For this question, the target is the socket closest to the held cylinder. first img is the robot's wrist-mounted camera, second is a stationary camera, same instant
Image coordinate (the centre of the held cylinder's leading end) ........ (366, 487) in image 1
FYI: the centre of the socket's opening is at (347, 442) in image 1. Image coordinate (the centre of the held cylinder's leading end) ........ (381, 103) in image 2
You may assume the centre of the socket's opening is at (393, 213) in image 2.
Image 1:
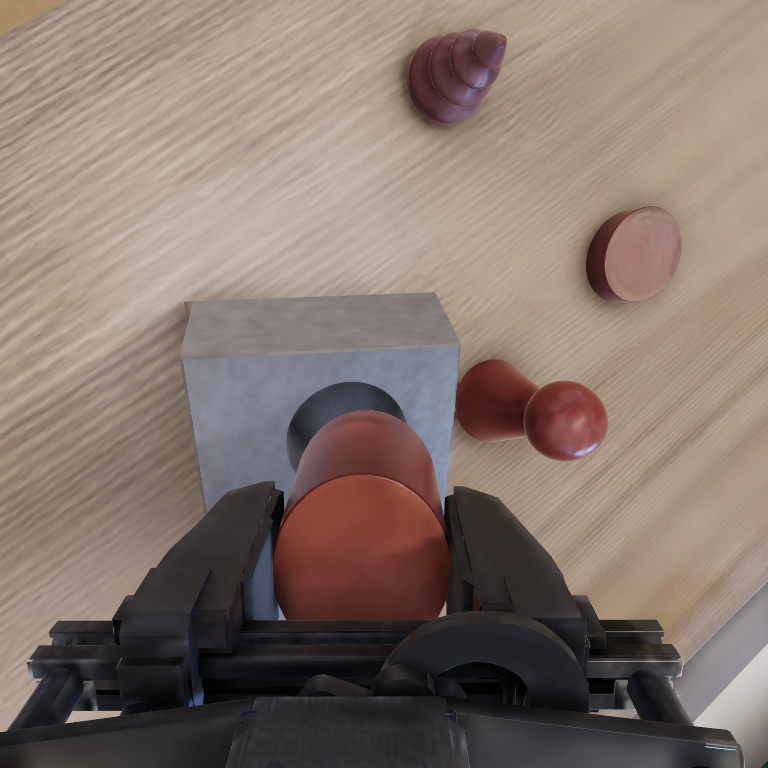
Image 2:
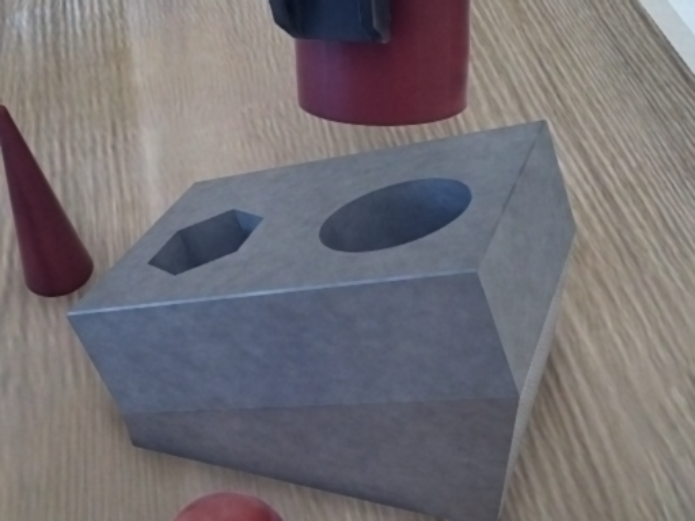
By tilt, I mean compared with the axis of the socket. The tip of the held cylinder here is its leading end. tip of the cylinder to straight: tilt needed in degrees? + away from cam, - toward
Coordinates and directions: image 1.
-17°

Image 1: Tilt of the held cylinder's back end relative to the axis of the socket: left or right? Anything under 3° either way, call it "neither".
Left

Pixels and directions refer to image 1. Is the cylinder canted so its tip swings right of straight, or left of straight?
Right

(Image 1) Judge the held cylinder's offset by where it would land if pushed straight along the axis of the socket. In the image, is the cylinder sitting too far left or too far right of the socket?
Right

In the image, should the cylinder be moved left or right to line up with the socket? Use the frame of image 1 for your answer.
Left

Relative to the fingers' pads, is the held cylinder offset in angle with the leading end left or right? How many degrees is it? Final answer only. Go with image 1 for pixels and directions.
Left, 1°

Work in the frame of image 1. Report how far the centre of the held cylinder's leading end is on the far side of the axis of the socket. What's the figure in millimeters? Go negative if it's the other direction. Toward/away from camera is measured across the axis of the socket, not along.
-8.1

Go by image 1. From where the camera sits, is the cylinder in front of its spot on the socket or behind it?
in front
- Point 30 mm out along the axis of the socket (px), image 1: (358, 510)
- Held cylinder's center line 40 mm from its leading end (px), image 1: (364, 570)
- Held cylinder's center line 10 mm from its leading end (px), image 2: (381, 63)
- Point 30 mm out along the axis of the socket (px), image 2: (355, 110)
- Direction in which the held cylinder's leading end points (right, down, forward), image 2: [0.03, 0.89, 0.46]
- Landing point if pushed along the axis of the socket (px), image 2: (421, 213)
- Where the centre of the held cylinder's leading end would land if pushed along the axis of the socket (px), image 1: (354, 418)

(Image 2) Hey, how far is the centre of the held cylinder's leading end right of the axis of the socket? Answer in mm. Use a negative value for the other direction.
6.6

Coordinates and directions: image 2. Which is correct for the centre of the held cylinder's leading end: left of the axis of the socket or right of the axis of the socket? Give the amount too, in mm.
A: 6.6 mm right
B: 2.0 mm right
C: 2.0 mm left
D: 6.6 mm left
A
